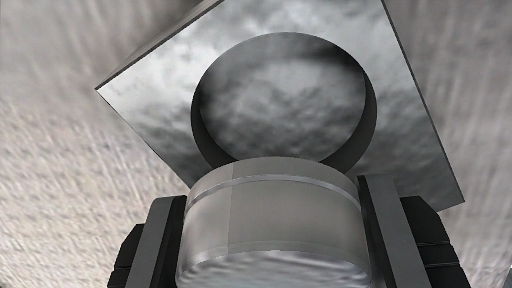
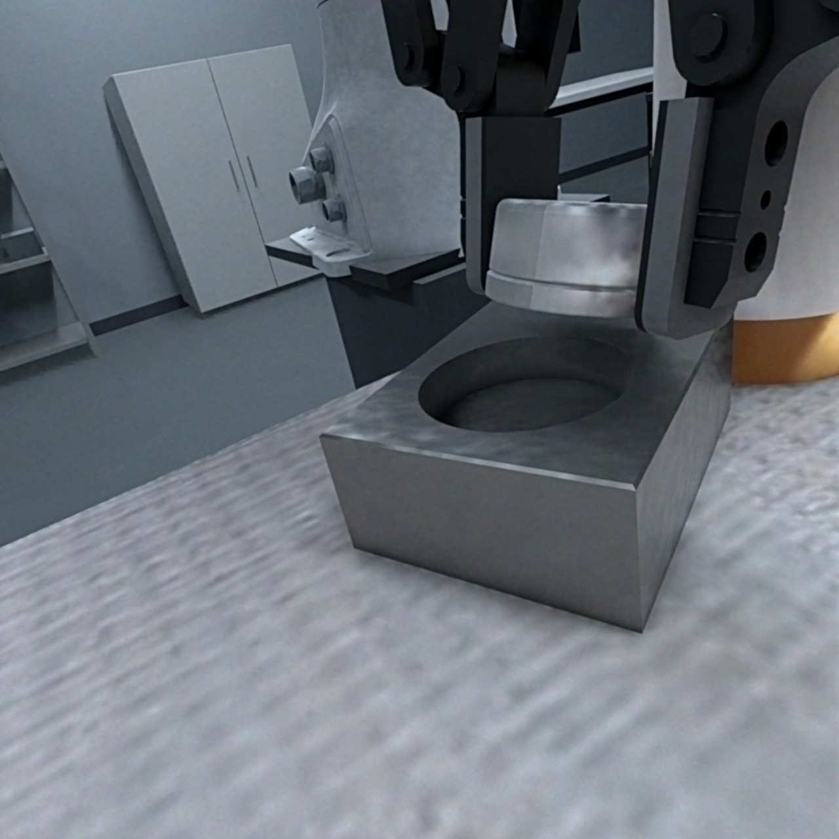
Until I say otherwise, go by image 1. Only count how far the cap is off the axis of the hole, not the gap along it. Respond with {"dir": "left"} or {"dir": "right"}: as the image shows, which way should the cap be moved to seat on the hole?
{"dir": "right"}
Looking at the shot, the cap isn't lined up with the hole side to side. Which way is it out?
Left
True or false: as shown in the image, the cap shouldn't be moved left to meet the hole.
True
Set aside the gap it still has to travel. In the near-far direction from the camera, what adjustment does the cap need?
Move it nearer the camera.
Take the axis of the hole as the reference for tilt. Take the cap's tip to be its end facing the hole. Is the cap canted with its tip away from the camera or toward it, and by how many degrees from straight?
Tip toward the camera, 16°
